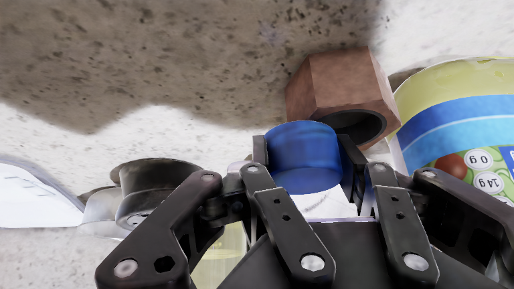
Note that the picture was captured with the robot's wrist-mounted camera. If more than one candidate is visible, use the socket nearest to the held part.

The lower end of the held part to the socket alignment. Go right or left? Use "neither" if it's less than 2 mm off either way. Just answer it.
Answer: Right
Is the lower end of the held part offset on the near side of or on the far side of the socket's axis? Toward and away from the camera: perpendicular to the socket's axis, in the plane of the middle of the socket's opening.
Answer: Near side
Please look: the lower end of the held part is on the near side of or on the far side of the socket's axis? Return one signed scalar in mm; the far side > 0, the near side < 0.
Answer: -13.7
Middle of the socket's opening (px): (344, 132)
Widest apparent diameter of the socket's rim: 75 px
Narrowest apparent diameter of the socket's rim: 35 px
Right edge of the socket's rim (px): (382, 126)
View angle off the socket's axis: 61°
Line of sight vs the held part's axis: 61°
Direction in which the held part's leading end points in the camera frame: [-0.02, -0.88, 0.47]
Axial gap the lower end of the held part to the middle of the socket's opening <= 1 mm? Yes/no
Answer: No
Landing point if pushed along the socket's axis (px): (296, 128)
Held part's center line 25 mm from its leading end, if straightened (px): (303, 180)
